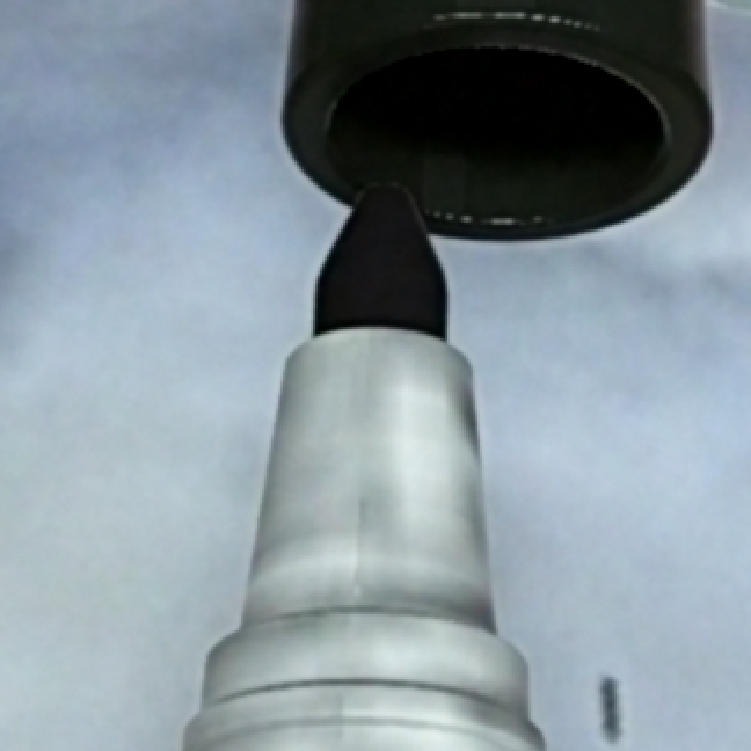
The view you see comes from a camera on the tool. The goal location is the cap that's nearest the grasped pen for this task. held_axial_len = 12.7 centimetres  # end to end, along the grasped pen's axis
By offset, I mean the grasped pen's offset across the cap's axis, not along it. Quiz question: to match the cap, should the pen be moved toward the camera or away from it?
Toward it
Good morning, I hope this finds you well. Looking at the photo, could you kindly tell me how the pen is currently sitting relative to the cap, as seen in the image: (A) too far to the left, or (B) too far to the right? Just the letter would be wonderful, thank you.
A
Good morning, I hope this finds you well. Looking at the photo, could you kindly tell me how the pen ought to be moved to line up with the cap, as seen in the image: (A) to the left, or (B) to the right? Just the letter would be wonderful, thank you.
B
